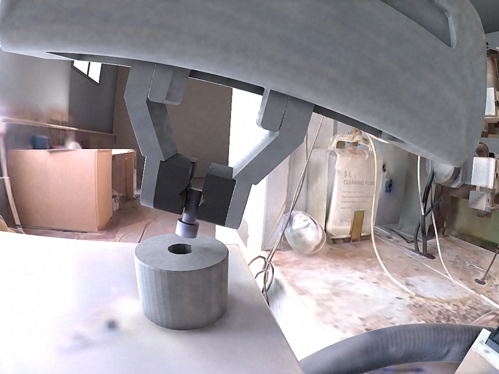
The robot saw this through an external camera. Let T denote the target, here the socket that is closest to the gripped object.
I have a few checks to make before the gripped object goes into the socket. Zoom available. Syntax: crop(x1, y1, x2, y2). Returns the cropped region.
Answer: crop(130, 160, 230, 260)
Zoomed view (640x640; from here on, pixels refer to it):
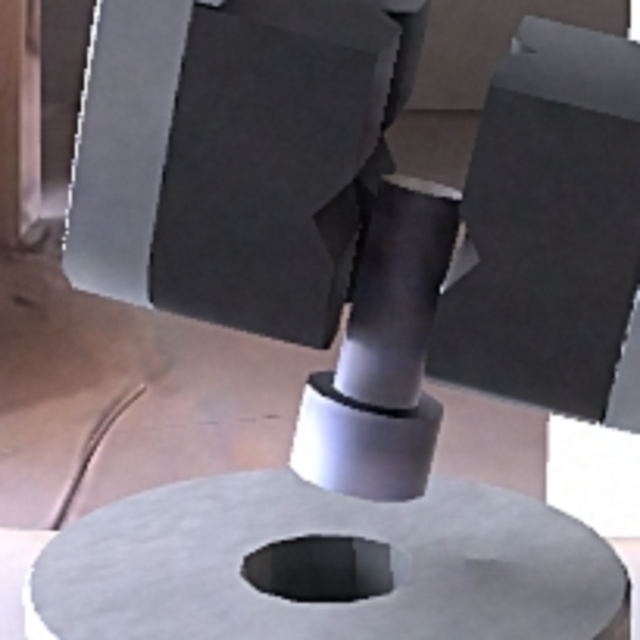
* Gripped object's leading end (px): (357, 474)
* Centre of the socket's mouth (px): (326, 567)
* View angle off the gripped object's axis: 72 degrees
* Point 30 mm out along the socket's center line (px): (325, 21)
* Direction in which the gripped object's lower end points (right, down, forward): [-0.26, 0.96, 0.07]
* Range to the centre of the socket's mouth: 8.9 cm
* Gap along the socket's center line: 5 mm
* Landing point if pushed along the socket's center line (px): (359, 549)

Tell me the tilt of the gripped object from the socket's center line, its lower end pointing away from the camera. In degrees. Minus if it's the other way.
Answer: -1

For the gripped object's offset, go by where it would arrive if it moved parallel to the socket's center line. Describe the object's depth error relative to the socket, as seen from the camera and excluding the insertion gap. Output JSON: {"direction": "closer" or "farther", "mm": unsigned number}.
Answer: {"direction": "farther", "mm": 3}

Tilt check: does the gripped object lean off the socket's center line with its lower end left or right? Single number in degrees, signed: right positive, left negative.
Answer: -13

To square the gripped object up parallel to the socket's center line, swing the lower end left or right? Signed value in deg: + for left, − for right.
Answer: -13
